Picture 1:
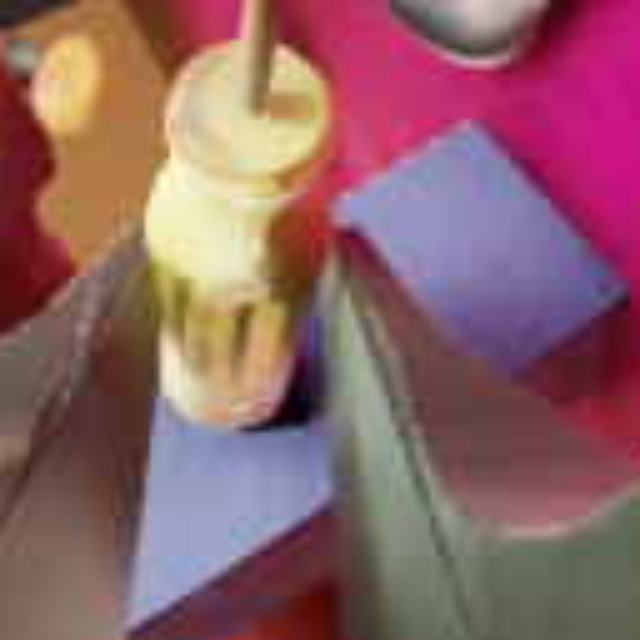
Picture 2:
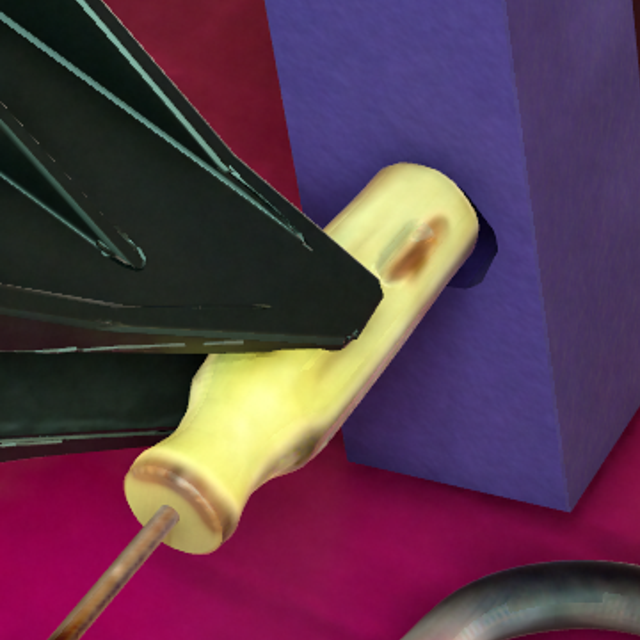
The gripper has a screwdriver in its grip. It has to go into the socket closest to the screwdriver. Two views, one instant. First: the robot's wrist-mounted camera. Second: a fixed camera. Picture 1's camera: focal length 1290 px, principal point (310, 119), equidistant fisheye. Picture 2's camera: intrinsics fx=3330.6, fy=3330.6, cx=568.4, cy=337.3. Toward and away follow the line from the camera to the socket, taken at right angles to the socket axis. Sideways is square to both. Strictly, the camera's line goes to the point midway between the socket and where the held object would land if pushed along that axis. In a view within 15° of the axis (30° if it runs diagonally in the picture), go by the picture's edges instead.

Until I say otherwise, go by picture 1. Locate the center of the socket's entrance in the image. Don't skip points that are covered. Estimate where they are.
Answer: (266, 364)

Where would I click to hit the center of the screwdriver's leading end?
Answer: (225, 373)

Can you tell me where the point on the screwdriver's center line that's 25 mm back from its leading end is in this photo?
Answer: (233, 297)

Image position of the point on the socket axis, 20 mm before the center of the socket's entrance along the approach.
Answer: (262, 299)

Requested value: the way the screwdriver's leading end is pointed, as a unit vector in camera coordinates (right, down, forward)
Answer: [-0.09, 0.54, 0.83]

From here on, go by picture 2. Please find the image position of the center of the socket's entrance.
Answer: (431, 230)

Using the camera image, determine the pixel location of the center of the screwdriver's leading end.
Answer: (430, 206)

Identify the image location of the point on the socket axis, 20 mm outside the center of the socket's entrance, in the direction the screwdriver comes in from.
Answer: (368, 313)

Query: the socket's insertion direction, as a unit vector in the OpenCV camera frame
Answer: [0.41, -0.60, 0.69]

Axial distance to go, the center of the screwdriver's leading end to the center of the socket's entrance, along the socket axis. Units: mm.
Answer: 2 mm

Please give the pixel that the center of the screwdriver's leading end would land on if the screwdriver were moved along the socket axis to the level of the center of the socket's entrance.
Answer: (435, 200)

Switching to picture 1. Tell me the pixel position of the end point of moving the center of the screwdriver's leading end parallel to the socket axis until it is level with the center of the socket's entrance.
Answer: (226, 378)

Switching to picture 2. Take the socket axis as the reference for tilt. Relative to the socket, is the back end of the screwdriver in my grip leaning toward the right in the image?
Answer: No

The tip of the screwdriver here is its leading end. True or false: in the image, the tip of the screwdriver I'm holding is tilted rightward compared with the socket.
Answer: True

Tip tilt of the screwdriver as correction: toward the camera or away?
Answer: As correction, the tip should be tilted 5° away from the camera.

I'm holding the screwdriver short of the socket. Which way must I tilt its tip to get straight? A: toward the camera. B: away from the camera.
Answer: B

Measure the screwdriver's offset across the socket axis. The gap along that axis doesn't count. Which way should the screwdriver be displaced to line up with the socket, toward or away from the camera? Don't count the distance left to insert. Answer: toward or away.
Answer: away

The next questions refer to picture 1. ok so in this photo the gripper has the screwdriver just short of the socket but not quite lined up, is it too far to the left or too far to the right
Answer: too far to the left

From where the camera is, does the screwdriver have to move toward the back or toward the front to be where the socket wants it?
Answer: back

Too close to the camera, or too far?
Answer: Too close.

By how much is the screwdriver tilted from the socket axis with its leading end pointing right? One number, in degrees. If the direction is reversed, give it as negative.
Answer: -5
